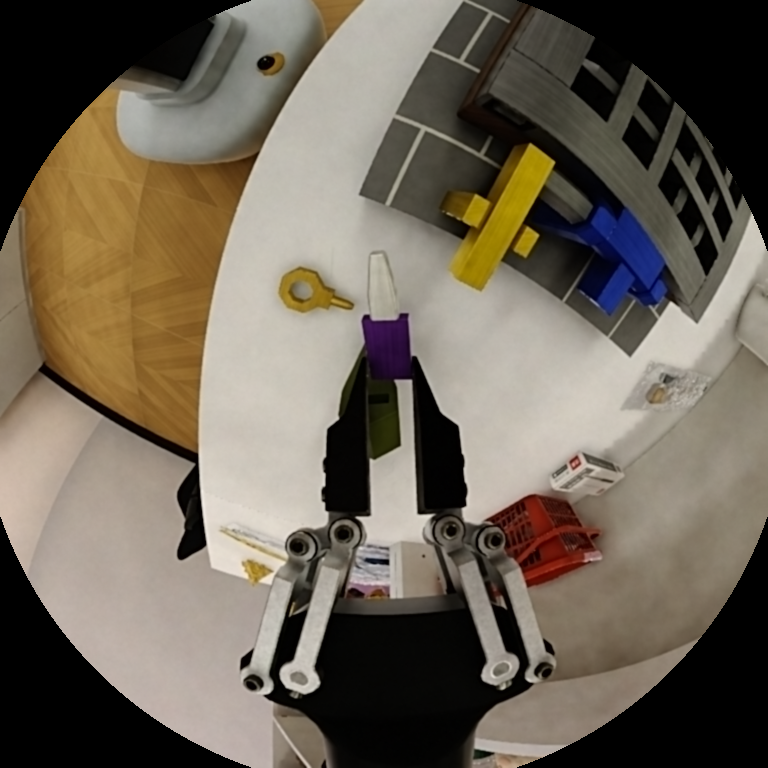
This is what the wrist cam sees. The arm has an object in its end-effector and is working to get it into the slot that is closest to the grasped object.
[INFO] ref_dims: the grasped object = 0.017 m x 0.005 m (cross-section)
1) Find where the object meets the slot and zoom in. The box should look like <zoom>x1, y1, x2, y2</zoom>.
<zoom>290, 220, 510, 440</zoom>
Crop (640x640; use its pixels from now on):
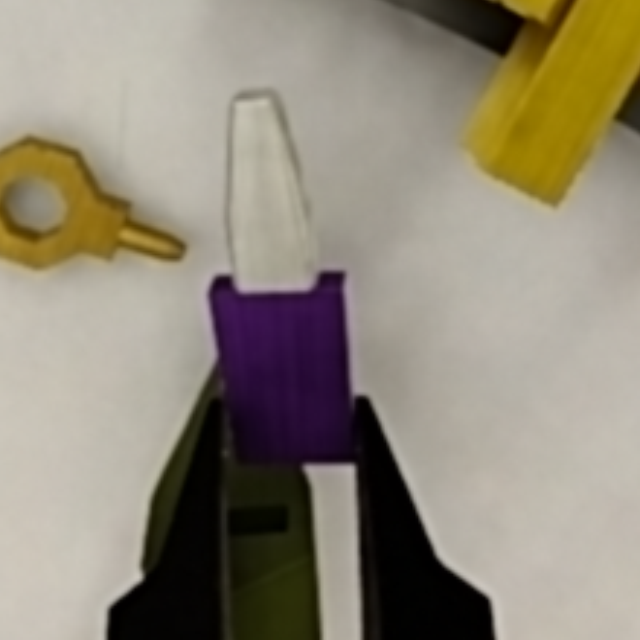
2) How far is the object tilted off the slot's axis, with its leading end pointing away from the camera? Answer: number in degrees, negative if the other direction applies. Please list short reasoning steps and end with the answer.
If it were straight, the object would be seen about 51° from end-on
It's seen about 50° from end-on
Its rear end leans 51 - 50 = 1° toward the camera, so its leading end points away from the camera
Answer: 1
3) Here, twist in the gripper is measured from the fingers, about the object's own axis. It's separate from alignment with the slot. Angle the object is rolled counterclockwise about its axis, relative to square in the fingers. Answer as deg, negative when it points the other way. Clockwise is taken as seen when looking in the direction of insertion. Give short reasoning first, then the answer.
Across its leading end, its midline runs from (238, 454) to (356, 454)
Square in the fingers, that would run from (238, 459) to (356, 449)
So it's rolled about 8° clockwise
Answer: -8
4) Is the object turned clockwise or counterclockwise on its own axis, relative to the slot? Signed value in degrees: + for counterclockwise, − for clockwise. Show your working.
Across its leading end, its midline runs from (238, 454) to (356, 454)
Matched to the slot, that would run from (238, 459) to (356, 449)
So it's rolled about 8° clockwise
Answer: -8
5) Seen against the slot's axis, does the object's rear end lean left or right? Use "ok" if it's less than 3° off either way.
ok
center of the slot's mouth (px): (228, 522)
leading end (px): (297, 454)
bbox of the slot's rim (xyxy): [168, 504, 287, 539]
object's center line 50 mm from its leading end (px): (255, 108)
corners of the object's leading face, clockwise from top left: (241, 443), (357, 443), (355, 466), (236, 465)
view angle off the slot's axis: 47°
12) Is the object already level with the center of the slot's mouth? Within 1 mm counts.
no
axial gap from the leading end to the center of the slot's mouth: 11.6 mm
